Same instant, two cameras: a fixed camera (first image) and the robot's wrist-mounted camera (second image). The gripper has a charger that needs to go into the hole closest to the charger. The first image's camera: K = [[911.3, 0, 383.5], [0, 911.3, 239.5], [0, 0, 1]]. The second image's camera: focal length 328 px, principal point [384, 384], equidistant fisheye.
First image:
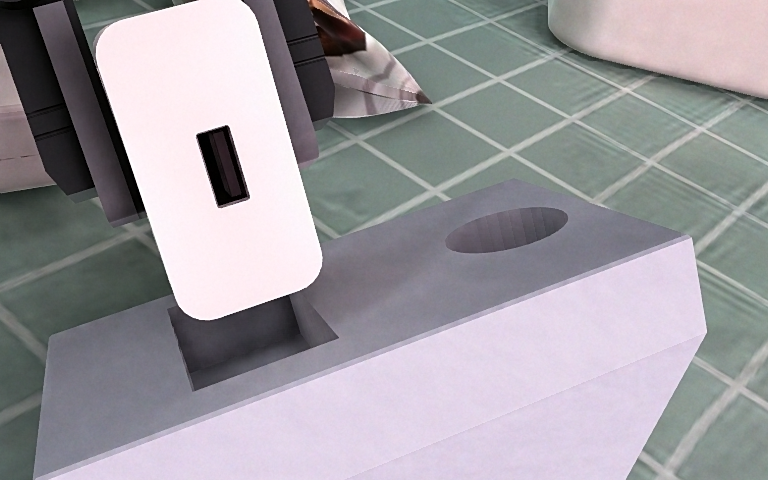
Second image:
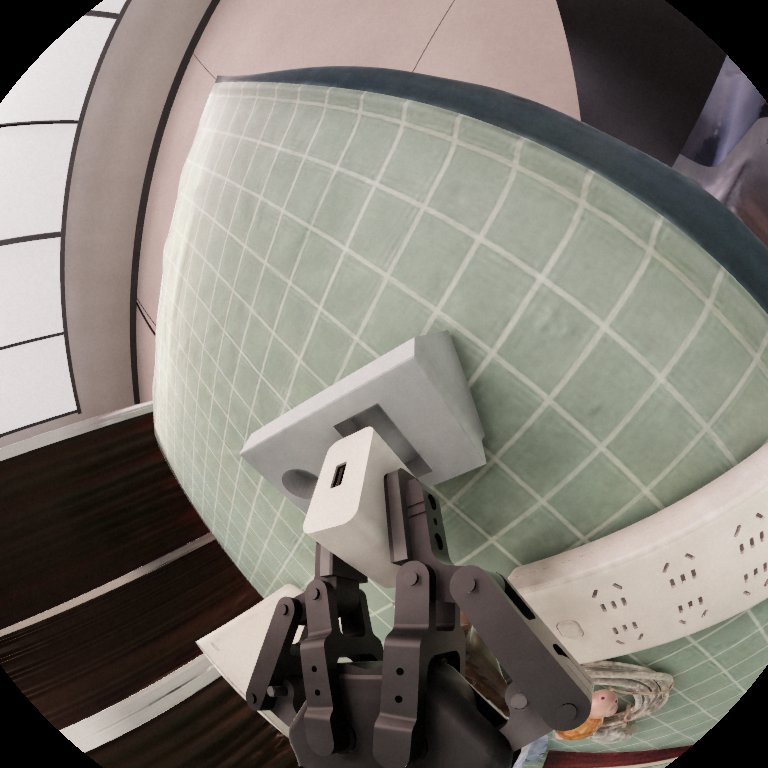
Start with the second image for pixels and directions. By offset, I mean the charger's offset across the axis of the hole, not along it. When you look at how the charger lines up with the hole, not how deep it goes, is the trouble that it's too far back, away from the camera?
Yes
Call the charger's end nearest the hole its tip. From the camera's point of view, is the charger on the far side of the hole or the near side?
The far side
